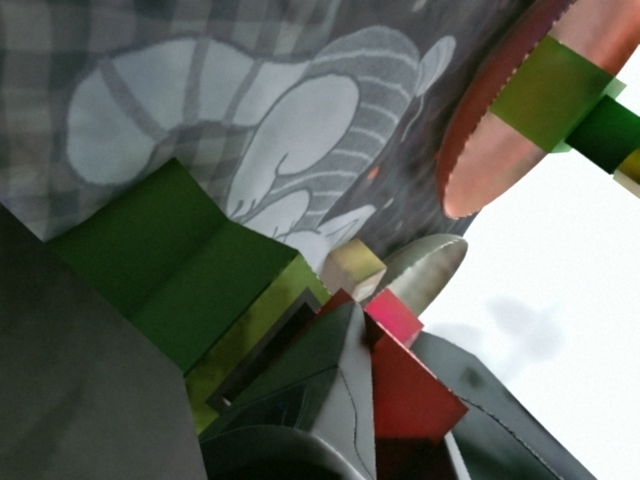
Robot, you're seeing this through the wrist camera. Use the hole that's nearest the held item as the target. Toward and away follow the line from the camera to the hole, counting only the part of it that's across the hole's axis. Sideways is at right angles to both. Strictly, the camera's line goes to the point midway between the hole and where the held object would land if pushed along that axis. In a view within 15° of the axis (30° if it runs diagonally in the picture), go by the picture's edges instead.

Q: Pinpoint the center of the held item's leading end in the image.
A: (339, 361)
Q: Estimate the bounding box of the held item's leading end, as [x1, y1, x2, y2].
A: [261, 286, 411, 431]
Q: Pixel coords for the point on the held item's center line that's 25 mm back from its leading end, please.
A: (374, 412)
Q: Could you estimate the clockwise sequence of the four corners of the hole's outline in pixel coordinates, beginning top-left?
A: (305, 301), (355, 364), (284, 453), (220, 398)
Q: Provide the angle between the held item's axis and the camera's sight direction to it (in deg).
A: 32 deg
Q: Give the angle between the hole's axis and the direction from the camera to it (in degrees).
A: 47 deg
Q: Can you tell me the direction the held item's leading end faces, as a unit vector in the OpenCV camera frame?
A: [-0.28, -0.23, 0.93]
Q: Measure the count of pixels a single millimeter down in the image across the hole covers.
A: 3.7
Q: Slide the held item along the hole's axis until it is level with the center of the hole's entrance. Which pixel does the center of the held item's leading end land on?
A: (317, 347)
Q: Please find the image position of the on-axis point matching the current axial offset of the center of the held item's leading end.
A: (315, 396)
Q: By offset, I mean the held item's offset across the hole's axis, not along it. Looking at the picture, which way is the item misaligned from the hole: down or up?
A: Up
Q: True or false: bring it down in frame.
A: True
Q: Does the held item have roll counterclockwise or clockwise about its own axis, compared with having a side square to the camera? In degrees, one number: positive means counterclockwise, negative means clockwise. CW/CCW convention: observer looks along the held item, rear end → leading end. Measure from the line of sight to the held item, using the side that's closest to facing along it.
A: 13
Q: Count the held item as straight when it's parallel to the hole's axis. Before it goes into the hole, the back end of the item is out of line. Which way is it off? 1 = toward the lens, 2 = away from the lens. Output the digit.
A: 1
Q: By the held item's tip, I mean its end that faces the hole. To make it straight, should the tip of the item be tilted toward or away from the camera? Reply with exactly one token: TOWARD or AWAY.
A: TOWARD
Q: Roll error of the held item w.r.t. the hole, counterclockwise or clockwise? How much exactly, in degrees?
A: Counterclockwise, 7 deg
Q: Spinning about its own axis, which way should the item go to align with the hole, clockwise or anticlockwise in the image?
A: It should go clockwise.
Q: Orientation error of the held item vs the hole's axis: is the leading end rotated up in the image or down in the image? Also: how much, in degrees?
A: Up, 13 deg
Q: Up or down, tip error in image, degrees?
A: Up 13°
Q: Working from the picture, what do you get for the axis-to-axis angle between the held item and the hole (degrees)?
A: 23 deg
